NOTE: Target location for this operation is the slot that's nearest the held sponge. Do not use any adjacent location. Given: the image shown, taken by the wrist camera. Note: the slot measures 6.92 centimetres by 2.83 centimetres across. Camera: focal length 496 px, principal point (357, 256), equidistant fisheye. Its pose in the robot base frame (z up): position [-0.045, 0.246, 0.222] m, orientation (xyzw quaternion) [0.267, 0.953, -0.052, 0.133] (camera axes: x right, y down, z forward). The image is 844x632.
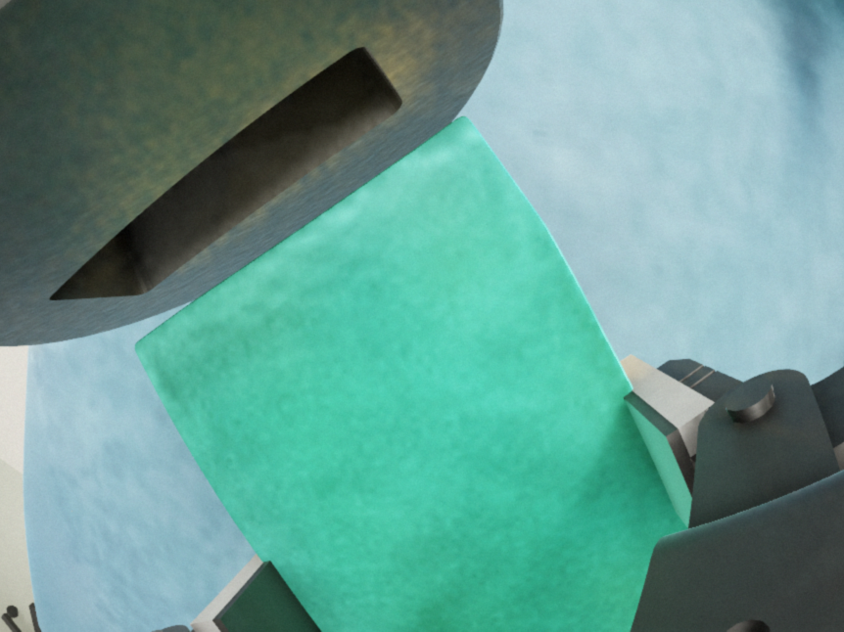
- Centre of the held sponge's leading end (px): (305, 239)
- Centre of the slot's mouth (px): (221, 199)
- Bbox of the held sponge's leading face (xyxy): [128, 105, 473, 339]
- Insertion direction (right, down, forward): [-0.50, -0.85, 0.17]
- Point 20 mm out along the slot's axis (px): (274, 301)
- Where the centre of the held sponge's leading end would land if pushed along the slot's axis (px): (273, 181)
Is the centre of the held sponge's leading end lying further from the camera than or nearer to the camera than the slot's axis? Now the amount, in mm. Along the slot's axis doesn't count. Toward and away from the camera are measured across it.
Further, 4.1 mm
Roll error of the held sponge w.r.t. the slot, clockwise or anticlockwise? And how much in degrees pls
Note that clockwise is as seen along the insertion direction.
Clockwise, 1 degree
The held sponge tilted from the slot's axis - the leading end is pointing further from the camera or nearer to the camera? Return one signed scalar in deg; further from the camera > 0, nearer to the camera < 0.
-1
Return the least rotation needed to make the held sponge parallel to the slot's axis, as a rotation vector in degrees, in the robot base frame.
[1, 0, 0]
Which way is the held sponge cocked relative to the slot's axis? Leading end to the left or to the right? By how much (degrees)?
Left, 1 degree
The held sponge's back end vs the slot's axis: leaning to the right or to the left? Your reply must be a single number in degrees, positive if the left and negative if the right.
-1
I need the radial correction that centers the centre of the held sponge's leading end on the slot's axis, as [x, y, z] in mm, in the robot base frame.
[7.5, 0.0, 7.3]
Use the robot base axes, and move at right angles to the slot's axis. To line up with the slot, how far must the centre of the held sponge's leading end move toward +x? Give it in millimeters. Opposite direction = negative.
7.5
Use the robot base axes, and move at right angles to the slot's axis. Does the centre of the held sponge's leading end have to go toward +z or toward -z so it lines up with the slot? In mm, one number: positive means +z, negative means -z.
7.3
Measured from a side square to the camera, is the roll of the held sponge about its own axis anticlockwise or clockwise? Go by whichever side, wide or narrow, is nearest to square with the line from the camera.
Anticlockwise
